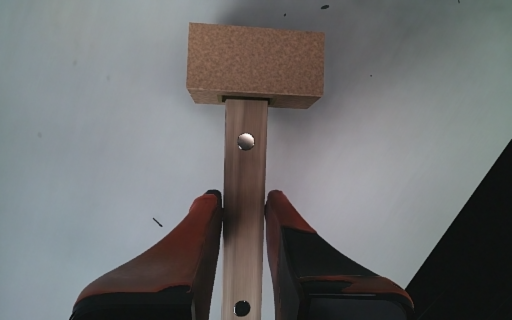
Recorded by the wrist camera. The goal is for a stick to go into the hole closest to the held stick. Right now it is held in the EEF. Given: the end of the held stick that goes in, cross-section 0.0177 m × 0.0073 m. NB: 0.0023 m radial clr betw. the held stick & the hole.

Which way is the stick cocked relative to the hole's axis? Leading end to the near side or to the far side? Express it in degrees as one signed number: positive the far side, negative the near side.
-7
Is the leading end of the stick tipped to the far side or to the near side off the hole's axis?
near side
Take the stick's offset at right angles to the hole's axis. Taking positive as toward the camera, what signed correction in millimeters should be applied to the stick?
-3.4 mm
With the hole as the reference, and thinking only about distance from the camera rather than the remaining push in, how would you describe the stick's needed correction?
Further from the camera
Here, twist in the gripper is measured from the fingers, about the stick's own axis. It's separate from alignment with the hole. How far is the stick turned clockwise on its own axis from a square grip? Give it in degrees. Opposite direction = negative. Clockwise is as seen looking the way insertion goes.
7
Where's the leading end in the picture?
[246, 100]
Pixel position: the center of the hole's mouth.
[246, 100]
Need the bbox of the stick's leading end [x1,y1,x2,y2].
[225, 98, 268, 102]
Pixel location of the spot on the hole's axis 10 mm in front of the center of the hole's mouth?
[245, 122]
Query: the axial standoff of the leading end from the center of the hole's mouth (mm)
0.9 mm
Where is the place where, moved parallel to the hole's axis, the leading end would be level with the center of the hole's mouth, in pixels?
[246, 98]
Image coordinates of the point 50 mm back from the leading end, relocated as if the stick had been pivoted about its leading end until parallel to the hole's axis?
[242, 217]
